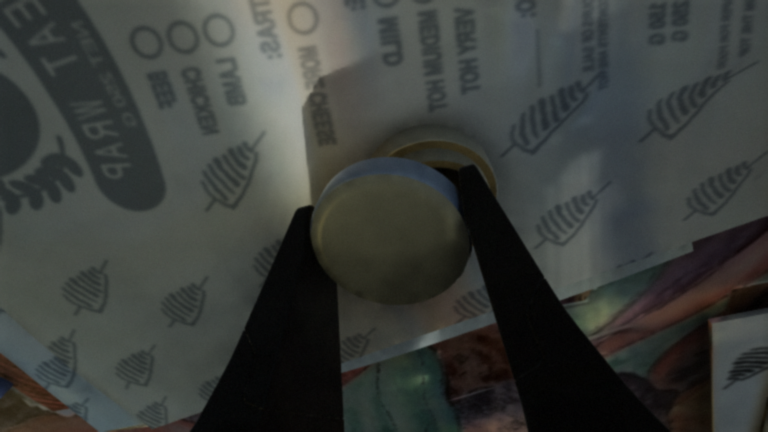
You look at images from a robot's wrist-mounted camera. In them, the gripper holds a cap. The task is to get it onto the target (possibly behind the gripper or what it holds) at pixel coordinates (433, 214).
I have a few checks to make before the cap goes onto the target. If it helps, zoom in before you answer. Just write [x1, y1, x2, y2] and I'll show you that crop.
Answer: [120, 22, 530, 432]
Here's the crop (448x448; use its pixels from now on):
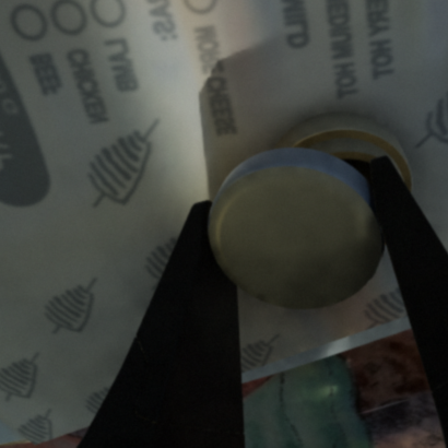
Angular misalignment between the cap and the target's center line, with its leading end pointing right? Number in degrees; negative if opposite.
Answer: 9.2
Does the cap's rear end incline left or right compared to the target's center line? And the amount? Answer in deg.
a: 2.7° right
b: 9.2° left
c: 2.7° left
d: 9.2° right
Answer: b
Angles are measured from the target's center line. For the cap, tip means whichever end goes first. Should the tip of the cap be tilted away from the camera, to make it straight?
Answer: No
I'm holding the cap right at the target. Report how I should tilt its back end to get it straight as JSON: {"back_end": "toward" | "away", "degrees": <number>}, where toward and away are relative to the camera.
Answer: {"back_end": "away", "degrees": 4.3}
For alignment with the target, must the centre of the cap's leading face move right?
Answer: yes
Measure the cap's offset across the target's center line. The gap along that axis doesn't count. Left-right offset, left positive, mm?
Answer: 11.1 mm
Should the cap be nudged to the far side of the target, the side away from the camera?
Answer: Yes
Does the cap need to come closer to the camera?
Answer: No.
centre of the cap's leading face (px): (298, 223)
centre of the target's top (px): (342, 210)
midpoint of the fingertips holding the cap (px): (287, 191)
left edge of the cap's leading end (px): (217, 228)
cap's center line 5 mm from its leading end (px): (295, 236)
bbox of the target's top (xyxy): [276, 151, 408, 261]
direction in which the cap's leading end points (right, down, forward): [0.14, -0.53, 0.84]
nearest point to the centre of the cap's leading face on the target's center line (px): (347, 235)
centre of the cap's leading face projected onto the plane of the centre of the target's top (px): (296, 198)
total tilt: 10.1°
